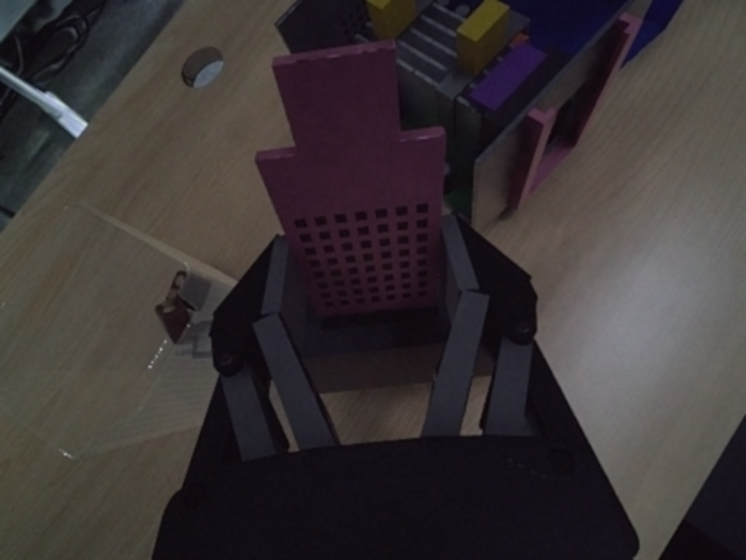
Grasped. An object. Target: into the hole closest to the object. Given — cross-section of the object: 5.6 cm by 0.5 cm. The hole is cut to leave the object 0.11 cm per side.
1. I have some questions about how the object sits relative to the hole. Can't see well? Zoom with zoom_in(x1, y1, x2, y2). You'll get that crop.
zoom_in(190, 0, 640, 450)
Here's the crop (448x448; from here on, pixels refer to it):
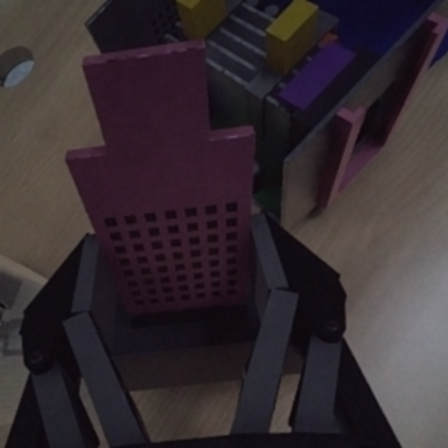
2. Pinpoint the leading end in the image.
(187, 306)
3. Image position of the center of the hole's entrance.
(188, 316)
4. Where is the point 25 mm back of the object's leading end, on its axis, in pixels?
(181, 273)
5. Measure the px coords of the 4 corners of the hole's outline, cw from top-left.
(131, 317), (246, 303), (248, 315), (130, 328)
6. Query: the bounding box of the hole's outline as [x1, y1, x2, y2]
[130, 303, 248, 328]
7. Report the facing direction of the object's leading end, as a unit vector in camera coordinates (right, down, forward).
[0.11, 0.62, 0.78]
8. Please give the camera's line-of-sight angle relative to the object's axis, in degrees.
35
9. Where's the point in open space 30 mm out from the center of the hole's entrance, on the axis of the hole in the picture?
(181, 274)
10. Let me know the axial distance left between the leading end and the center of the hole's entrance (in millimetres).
8.4
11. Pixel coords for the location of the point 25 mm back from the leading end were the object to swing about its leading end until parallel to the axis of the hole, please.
(180, 270)
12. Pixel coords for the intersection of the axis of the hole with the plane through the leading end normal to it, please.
(187, 305)
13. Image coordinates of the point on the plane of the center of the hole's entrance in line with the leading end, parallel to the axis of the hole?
(189, 317)
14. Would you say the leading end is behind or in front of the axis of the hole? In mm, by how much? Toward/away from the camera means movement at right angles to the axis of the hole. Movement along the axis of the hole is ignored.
0.5 mm in front
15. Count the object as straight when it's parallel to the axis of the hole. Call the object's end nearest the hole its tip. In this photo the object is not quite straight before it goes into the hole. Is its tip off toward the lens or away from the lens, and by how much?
Away from the lens, 4°
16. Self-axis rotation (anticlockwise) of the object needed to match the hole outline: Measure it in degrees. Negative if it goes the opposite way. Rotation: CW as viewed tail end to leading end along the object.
0
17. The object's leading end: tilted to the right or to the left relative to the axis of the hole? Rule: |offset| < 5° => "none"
none
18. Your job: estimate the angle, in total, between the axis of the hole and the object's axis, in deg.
4
